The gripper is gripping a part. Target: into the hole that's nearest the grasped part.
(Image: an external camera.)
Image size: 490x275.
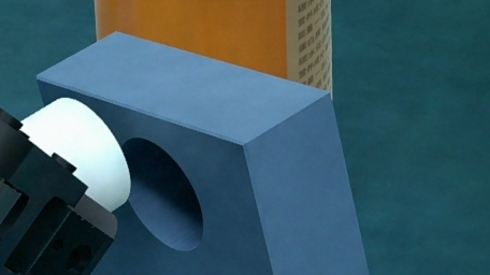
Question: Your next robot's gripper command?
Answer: Move the part 14.7 mm toward the bottom of the picture and 4.4 mm nearer to the camera. Then slide it straight in.
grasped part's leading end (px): (89, 152)
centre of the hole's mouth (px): (160, 194)
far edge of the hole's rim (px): (133, 209)
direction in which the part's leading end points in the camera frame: [0.72, -0.49, 0.49]
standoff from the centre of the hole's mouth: 6.5 mm
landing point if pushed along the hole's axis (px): (113, 138)
